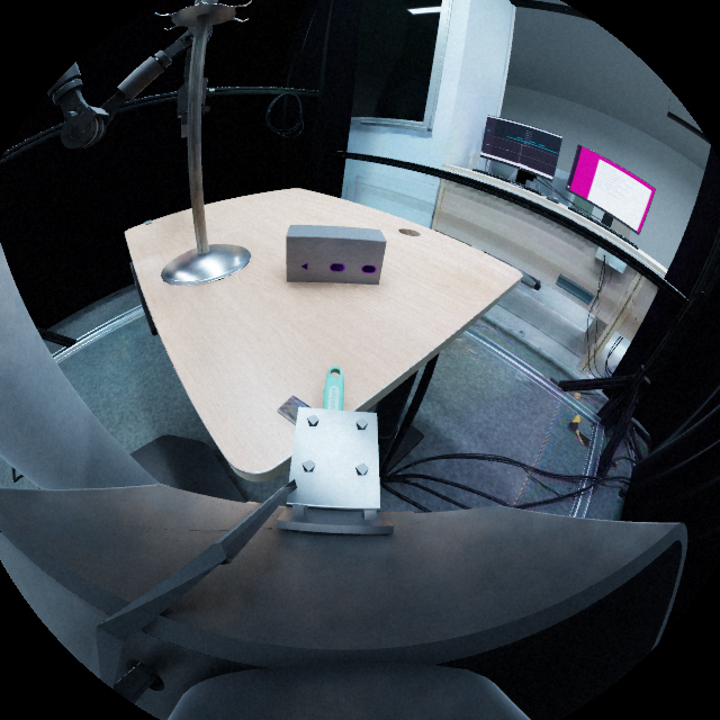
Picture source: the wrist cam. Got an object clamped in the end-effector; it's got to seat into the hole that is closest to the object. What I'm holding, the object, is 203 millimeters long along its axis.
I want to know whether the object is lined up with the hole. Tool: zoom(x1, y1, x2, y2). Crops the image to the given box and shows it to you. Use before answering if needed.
zoom(250, 200, 480, 430)
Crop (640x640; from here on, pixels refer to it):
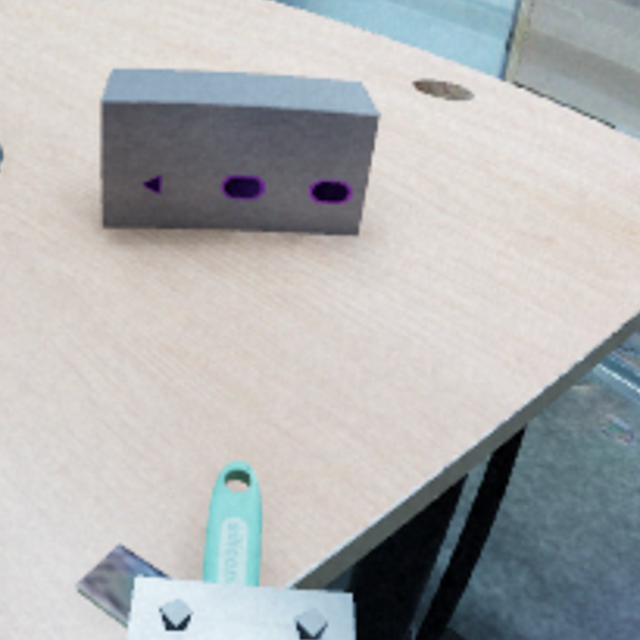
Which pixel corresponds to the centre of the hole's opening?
(243, 187)
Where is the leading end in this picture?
(238, 463)
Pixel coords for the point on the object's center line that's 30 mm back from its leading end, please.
(232, 556)
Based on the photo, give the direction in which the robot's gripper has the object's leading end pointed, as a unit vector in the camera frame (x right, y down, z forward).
[0.01, -0.79, 0.61]
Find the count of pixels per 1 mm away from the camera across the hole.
2.0
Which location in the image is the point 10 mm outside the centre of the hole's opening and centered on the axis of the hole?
(244, 197)
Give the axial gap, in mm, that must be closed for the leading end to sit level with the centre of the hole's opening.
Unclear at this size: about 167 to 205 mm. A closer look would help.
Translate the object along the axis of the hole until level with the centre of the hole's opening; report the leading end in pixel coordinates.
(220, 191)
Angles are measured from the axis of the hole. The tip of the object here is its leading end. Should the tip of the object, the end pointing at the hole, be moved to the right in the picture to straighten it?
No
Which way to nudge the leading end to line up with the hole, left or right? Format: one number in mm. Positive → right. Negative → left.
10
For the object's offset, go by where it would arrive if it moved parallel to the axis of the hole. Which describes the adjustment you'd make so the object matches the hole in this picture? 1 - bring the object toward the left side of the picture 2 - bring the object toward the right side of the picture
2
